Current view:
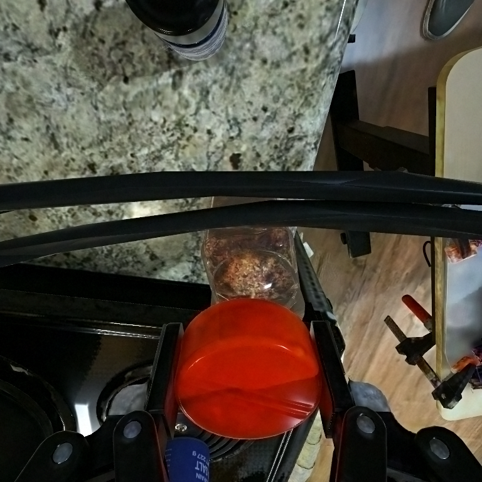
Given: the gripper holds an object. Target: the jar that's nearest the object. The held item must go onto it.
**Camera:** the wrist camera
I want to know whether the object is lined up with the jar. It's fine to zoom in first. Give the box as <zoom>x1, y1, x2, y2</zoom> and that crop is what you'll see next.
<zoom>140, 210, 360, 430</zoom>
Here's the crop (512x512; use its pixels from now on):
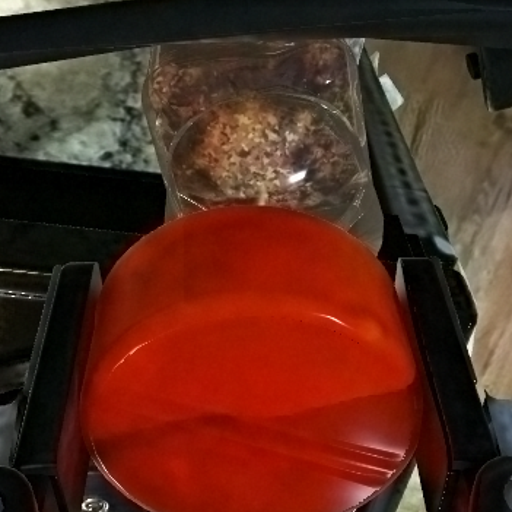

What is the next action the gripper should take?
Move the object 6.6 mm right and 5.7 mm farther from the camera. Then guide it straight on.
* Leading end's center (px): (248, 326)
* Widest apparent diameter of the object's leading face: 304 px
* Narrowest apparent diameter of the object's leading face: 224 px
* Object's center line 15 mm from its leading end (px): (250, 395)
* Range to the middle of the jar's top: 16.7 cm
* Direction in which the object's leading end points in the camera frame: [-0.01, -0.45, 0.89]
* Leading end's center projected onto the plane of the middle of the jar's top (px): (242, 219)
